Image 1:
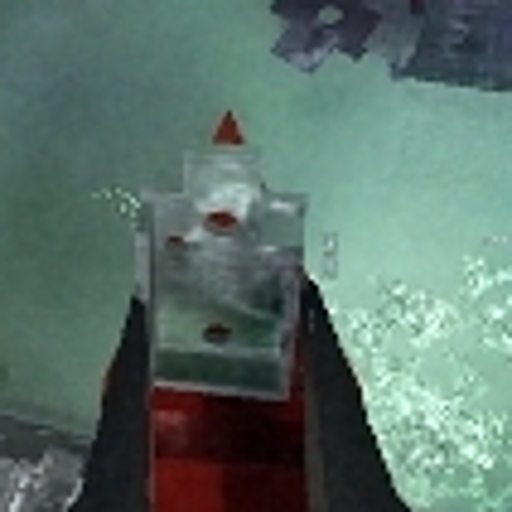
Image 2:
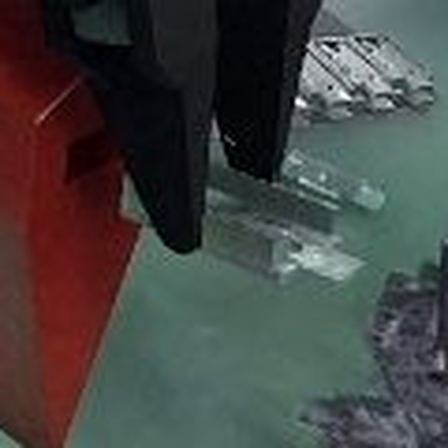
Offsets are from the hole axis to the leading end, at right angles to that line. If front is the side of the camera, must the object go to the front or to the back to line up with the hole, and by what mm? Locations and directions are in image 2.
To the front, 4 mm.
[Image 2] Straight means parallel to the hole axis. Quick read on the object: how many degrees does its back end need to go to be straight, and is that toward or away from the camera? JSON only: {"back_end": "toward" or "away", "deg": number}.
{"back_end": "away", "deg": 6}
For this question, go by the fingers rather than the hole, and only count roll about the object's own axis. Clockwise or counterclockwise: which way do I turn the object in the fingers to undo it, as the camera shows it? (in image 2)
counterclockwise
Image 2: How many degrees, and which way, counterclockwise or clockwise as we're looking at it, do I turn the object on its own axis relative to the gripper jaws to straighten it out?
8 degrees counterclockwise
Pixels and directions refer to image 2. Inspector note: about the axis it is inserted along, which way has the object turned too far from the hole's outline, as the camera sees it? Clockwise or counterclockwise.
clockwise
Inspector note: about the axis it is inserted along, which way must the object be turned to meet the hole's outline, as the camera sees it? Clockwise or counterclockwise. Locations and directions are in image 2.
counterclockwise
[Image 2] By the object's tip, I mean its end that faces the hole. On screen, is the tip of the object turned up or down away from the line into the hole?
down
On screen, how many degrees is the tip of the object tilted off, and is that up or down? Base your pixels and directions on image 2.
8°, down
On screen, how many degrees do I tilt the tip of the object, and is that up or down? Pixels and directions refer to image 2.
8°, up
